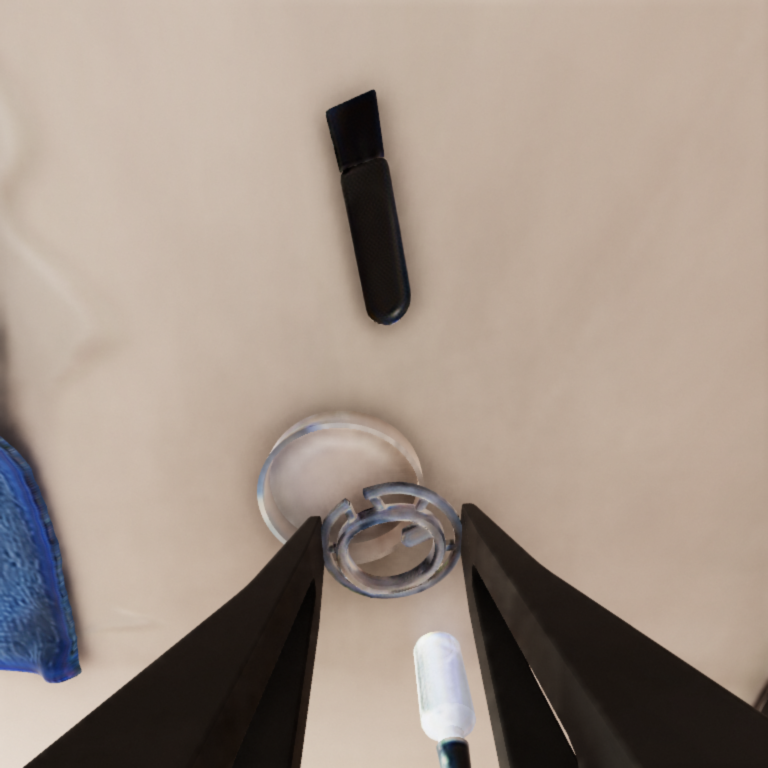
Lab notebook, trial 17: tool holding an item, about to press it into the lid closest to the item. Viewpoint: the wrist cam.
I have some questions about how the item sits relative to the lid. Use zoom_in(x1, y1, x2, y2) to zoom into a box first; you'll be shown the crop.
zoom_in(290, 240, 690, 640)
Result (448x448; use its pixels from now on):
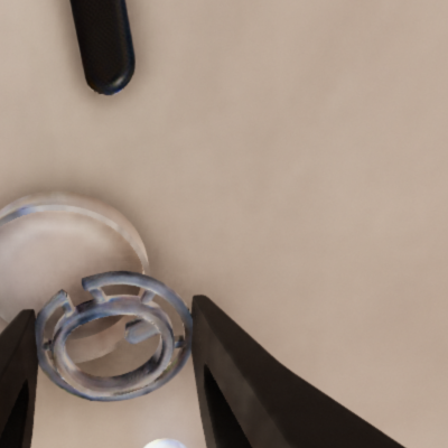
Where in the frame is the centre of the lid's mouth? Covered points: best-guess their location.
(57, 290)
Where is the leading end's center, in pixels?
(110, 336)
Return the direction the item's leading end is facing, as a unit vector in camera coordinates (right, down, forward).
[-0.01, -0.41, 0.91]
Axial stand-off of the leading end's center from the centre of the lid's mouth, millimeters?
8.6 mm
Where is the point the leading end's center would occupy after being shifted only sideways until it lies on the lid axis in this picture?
(54, 312)
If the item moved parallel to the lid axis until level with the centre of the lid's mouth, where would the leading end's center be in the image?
(110, 312)
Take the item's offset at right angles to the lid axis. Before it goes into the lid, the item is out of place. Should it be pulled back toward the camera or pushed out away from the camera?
Pulled back
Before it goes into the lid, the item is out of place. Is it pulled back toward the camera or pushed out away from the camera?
Pushed out
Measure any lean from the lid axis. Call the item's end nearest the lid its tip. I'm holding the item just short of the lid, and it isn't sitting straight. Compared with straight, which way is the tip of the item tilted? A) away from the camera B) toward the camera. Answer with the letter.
B
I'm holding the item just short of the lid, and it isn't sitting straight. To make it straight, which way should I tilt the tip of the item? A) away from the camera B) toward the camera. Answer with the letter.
A
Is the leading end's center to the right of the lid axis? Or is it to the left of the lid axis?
Right
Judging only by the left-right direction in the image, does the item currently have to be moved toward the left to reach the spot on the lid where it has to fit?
Yes
